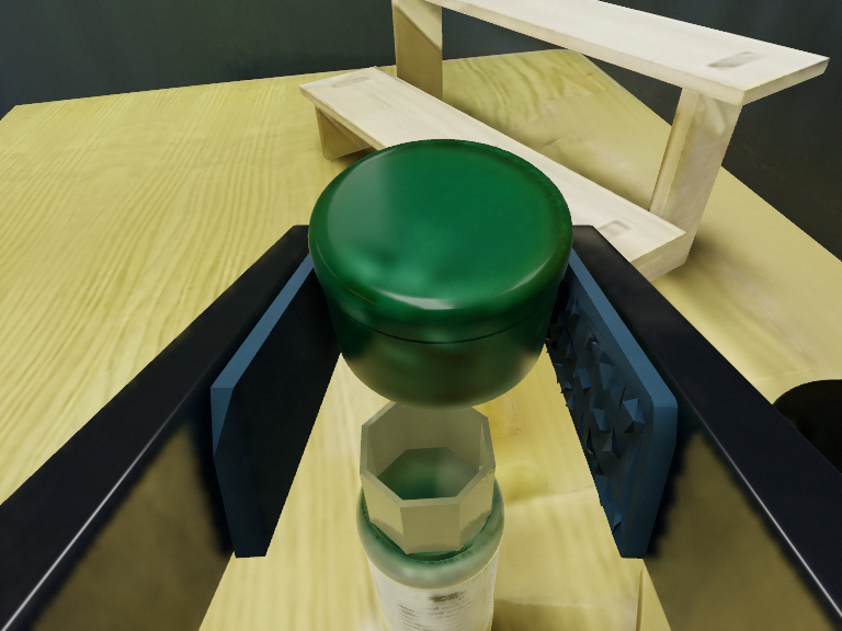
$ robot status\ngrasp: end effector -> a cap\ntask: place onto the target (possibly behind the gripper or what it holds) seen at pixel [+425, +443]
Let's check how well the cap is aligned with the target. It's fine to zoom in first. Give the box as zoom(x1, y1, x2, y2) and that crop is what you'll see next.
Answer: zoom(190, 141, 680, 631)
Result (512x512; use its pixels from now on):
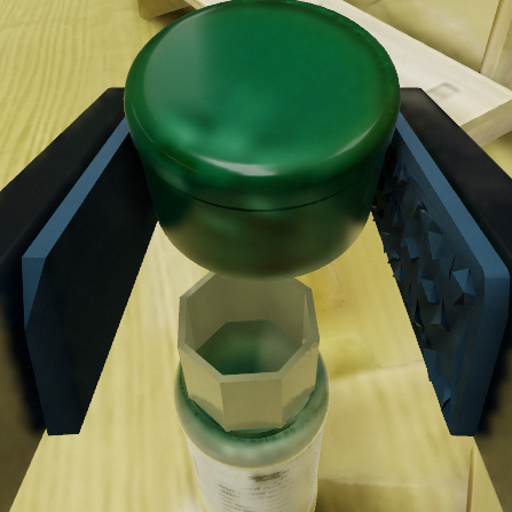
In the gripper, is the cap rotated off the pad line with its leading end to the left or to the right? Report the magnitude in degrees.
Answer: 0°
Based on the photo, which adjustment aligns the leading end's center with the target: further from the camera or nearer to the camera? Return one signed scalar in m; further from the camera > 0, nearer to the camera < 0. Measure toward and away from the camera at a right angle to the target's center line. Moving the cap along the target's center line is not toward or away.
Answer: -0.002
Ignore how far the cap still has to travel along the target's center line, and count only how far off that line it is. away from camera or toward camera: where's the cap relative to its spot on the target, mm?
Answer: away from camera, 2 mm
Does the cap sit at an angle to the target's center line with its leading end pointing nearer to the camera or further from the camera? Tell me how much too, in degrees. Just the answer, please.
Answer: 10° further
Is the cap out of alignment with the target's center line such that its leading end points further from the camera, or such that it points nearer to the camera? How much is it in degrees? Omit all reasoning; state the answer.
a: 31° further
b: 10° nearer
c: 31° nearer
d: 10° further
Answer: d
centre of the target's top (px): [246, 316]
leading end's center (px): [261, 185]
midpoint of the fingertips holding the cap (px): [262, 143]
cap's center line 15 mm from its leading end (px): [261, 118]
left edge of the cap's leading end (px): [153, 189]
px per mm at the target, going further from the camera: 4.4
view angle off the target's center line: 34°
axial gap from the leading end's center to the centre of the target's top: 0.033 m
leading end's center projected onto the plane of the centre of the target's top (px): [264, 307]
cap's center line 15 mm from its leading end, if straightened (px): [260, 106]
